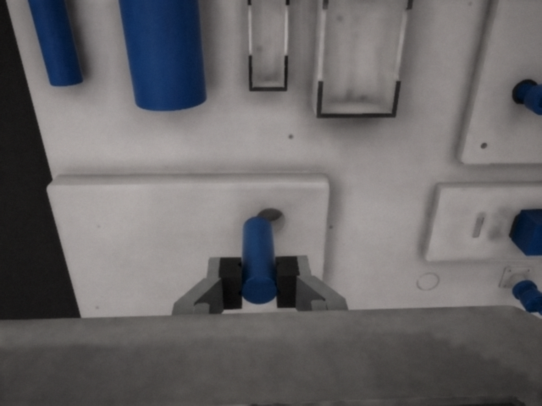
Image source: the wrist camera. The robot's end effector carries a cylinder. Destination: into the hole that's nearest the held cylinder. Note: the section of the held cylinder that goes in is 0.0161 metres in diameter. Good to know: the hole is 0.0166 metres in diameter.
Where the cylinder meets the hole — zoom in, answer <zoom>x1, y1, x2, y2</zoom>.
<zoom>160, 170, 330, 340</zoom>
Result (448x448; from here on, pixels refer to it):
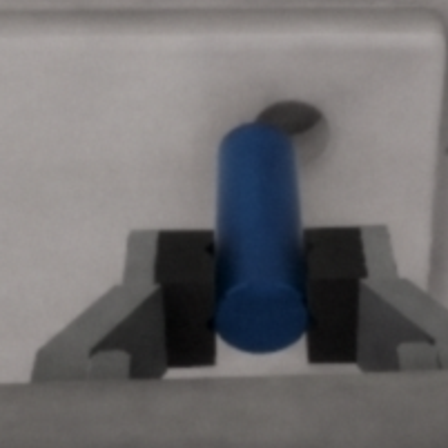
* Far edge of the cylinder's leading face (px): x=258, y=187
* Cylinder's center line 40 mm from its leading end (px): x=261, y=283
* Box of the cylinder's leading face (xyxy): [217, 120, 296, 187]
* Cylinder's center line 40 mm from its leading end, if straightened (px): x=259, y=279
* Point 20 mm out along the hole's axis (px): x=294, y=188
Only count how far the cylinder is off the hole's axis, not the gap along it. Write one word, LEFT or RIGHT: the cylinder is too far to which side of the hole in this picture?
LEFT
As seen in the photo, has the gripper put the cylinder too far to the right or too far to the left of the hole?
It has put it too far to the left.
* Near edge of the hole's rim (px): x=289, y=101
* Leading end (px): x=256, y=154
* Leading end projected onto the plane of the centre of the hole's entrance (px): x=256, y=121
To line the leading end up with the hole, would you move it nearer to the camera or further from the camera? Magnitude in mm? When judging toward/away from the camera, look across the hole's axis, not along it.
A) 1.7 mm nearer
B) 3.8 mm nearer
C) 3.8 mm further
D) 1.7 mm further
C
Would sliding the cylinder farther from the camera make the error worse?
No
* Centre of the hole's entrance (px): x=290, y=135
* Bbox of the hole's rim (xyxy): [251, 101, 329, 168]
